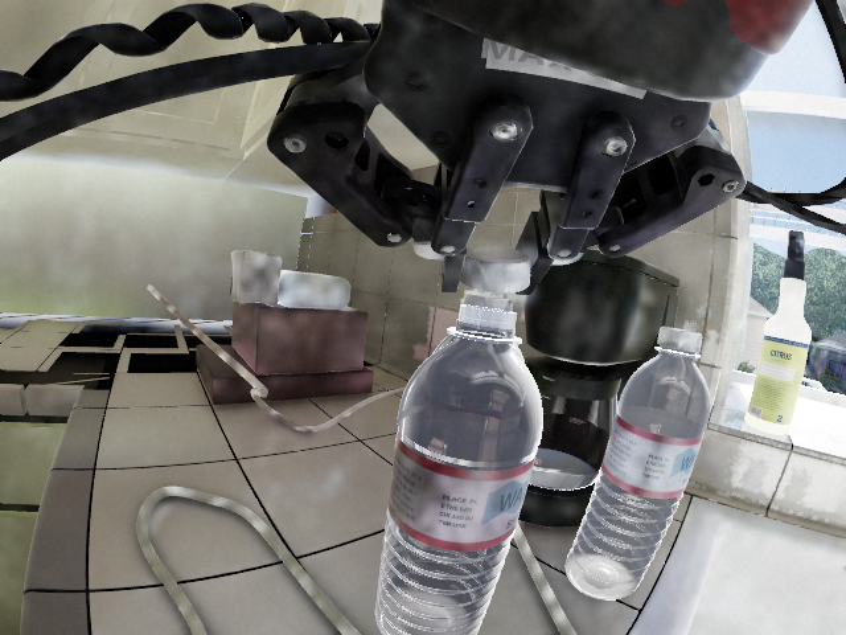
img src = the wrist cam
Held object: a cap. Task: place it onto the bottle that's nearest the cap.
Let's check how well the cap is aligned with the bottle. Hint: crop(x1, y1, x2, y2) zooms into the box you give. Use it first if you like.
crop(410, 230, 550, 370)
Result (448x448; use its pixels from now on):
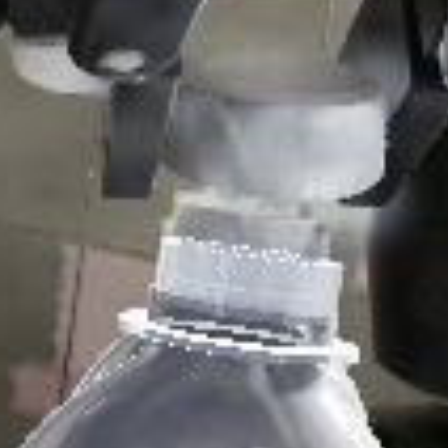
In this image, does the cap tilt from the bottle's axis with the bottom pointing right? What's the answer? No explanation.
yes
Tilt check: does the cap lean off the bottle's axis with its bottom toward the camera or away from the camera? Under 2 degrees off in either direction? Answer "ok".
away
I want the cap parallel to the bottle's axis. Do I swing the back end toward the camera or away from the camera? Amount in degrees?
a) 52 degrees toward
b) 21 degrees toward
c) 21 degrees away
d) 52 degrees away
c
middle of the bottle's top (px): [251, 250]
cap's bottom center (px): [267, 159]
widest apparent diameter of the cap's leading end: 229 px
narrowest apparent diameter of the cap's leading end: 76 px
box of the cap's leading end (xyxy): [153, 122, 381, 202]
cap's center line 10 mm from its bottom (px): [274, 85]
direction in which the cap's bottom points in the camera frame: [-0.02, 0.90, 0.43]
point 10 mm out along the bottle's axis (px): [261, 174]
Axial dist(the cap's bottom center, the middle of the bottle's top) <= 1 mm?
no
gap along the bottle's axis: 12.1 mm
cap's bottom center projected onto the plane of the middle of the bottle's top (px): [254, 251]
